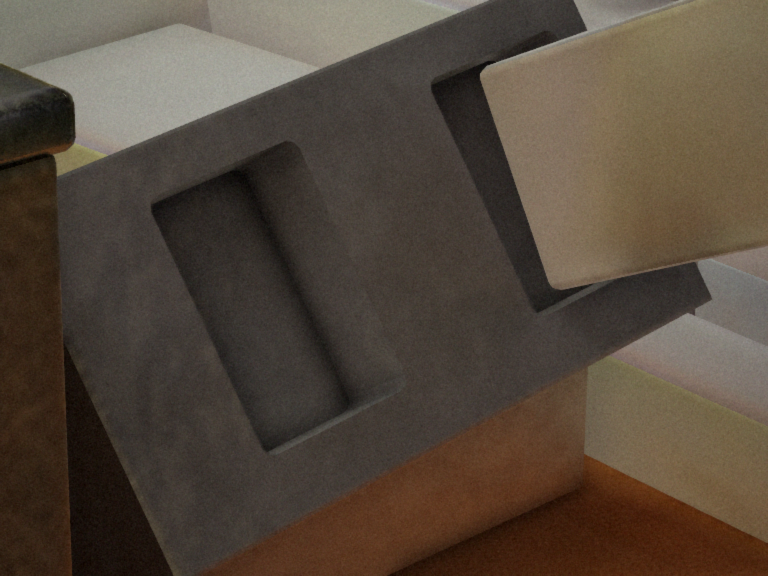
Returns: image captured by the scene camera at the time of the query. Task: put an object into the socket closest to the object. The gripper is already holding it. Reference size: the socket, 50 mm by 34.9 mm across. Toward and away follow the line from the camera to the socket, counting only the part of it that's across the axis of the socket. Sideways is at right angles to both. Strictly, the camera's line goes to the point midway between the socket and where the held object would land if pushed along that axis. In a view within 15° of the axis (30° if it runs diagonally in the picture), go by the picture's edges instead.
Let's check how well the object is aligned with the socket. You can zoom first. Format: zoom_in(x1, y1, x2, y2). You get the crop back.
zoom_in(318, 0, 768, 450)
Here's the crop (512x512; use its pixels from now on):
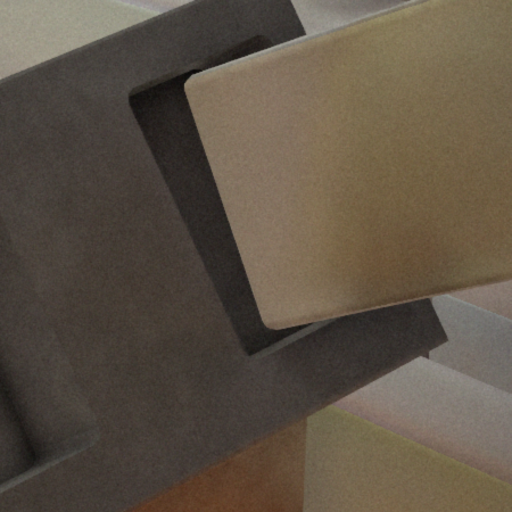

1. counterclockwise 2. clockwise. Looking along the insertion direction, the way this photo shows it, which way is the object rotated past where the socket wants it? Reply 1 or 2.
2

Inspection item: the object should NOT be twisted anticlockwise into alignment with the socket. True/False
False

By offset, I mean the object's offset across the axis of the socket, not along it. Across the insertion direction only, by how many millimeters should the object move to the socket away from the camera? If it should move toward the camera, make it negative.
-0.8 mm

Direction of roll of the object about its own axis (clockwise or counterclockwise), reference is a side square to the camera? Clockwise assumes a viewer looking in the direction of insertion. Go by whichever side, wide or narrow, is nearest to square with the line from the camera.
Counterclockwise
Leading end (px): (282,183)
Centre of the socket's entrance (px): (258,194)
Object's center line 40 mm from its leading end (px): (441,140)
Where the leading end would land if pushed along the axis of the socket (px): (262,193)
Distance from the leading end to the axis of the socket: 0.8 mm
